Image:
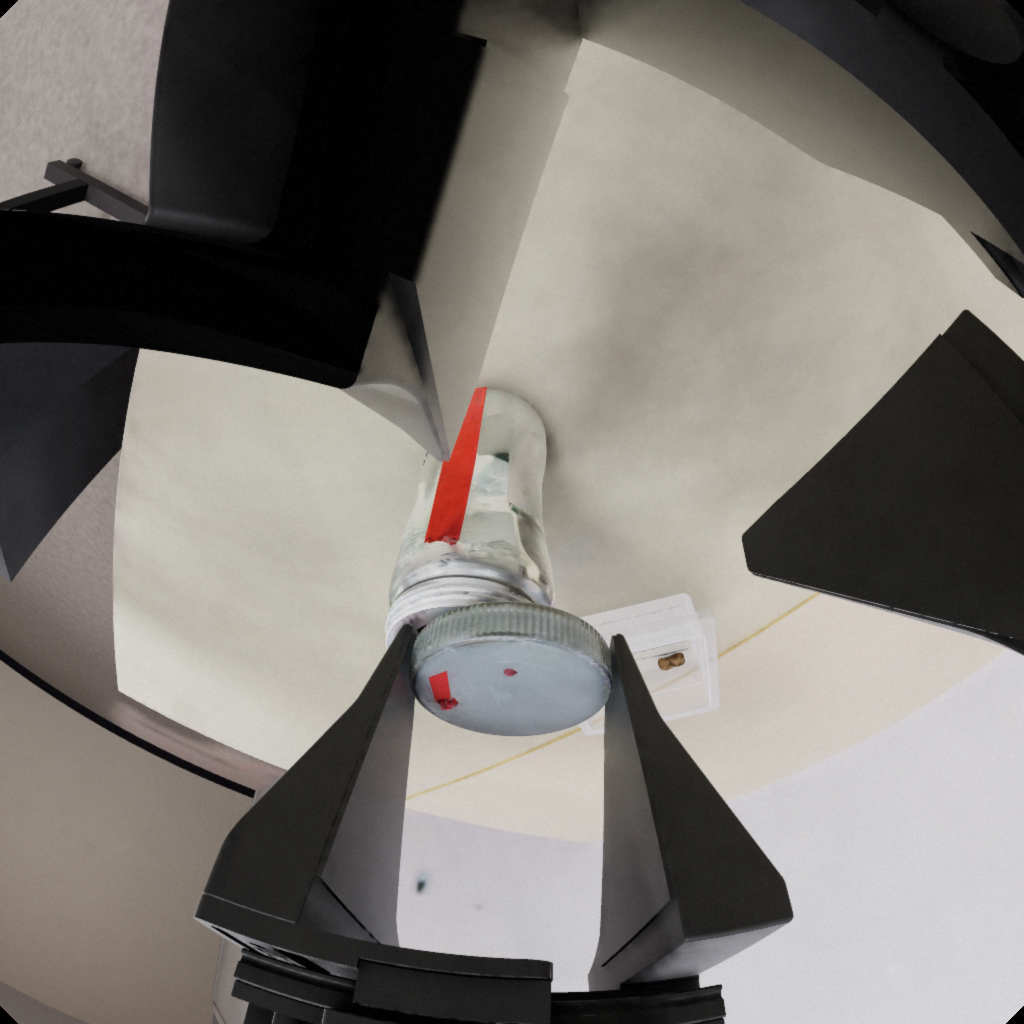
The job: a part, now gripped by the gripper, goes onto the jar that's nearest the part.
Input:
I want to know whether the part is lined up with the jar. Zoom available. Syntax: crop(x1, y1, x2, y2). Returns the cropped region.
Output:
crop(240, 460, 740, 960)
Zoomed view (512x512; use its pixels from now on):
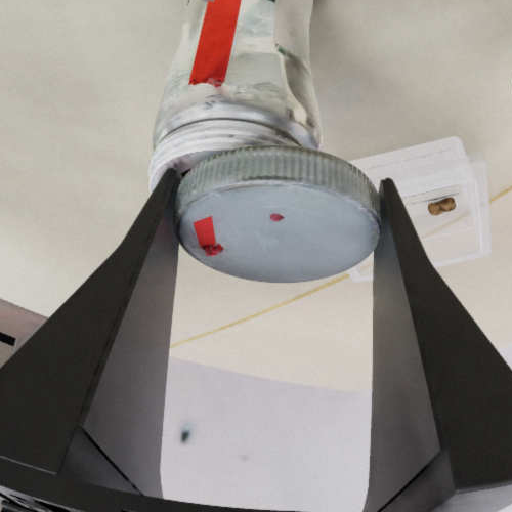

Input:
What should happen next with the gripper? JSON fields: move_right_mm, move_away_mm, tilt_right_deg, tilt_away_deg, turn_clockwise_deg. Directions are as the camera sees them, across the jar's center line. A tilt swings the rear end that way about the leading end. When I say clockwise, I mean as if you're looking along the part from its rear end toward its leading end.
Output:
{"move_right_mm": -12.7, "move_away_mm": 3.4, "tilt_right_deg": 0, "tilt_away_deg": 1, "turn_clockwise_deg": 0}

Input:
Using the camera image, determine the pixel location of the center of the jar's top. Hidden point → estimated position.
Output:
x=230, y=200

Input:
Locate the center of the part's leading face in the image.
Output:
x=278, y=207

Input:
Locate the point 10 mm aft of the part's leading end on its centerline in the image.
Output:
x=276, y=240

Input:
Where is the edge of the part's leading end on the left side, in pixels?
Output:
x=177, y=198

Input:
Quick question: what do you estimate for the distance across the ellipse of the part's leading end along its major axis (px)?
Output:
201 px

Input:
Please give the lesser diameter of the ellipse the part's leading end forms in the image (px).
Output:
111 px

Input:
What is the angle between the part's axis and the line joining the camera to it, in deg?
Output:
56.8 deg

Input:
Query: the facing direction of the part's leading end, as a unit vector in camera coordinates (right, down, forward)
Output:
[0.03, -0.63, 0.77]

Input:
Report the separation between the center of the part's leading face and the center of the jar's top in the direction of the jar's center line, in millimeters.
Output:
3 mm

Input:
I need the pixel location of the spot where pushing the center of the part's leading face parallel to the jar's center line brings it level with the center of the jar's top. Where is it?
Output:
x=278, y=196

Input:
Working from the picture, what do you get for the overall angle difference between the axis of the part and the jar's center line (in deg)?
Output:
1.3 deg
